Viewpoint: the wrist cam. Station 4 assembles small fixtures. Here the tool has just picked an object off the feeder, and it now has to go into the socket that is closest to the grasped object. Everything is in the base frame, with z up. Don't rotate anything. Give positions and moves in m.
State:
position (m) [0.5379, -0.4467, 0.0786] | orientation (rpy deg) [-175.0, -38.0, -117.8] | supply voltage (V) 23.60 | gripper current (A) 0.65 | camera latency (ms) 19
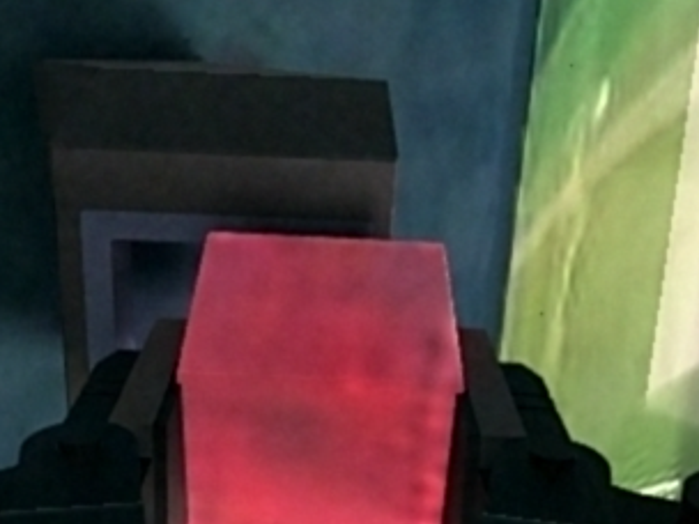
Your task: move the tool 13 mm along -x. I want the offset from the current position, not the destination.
[-0.0130, 0.0000, 0.0000]
